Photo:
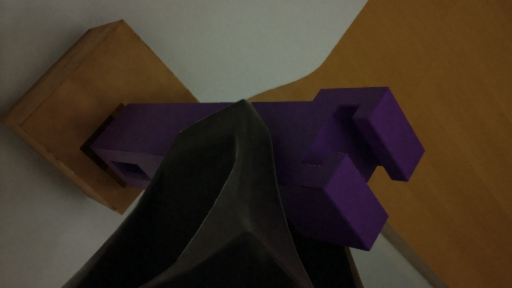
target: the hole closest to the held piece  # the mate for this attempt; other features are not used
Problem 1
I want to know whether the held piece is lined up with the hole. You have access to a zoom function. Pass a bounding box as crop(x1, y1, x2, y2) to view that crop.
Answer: crop(20, 60, 200, 240)
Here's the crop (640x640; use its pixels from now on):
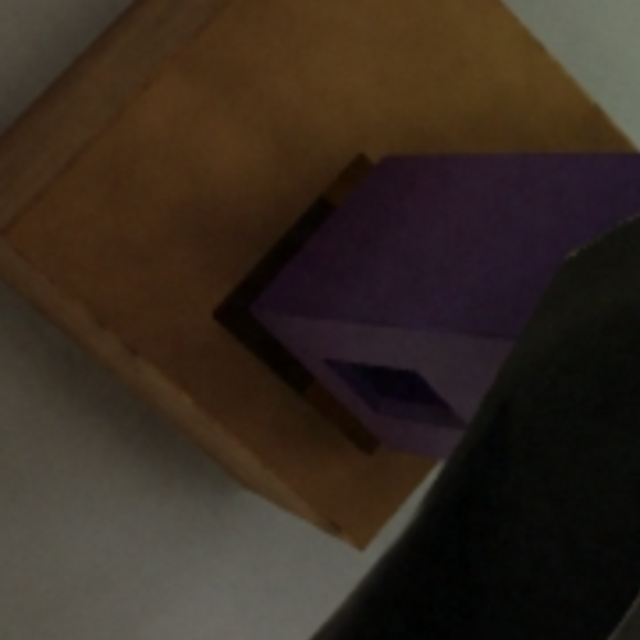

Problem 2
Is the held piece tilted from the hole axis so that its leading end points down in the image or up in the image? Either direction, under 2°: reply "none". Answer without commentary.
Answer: Down

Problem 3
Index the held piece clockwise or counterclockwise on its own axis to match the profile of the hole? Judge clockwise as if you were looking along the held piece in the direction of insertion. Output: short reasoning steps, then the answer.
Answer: Across its leading end, its midline runs from x=313, y=377 to x=439, y=229
Matched to the hole, that would run from x=314, y=379 to x=437, y=227
So it's rolled about 2° clockwise
Answer: Counterclockwise

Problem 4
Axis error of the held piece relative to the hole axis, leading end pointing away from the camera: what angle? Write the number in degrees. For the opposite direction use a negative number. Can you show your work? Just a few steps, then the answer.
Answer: Leading end at x=377, y=301
20 mm back along its center line: x=489, y=312
If it were straight, that would be at x=456, y=321
The difference has a component of 31.2 px away from the camera
At about 10.67 px/mm, that's 31.2 / 10.67 = 2.9 mm
Its rear end leans asin(2.9 / 20) = 8° that way, so its leading end points towards the camera
Answer: -8
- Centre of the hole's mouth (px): x=365, y=305
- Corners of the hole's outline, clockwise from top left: x=360, y=150, x=508, y=296, x=369, y=458, x=209, y=315
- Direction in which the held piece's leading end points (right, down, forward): [-0.66, -0.04, 0.75]
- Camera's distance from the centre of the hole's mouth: 20.6 cm
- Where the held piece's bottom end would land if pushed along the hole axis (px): x=369, y=299
